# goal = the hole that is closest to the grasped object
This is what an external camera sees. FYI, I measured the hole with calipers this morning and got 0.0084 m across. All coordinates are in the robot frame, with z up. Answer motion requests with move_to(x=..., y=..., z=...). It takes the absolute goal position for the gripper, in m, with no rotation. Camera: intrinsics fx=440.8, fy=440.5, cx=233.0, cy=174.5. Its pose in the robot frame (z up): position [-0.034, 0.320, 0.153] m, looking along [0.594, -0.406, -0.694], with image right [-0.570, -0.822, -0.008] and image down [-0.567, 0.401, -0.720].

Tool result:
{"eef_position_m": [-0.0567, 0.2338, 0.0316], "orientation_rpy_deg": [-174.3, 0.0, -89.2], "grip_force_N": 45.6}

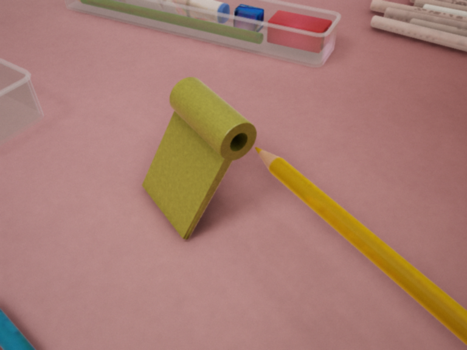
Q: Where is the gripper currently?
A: [-0.0567, 0.2338, 0.0316]
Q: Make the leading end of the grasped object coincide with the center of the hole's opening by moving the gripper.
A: move_to(x=-0.0564, y=0.2419, z=0.0382)
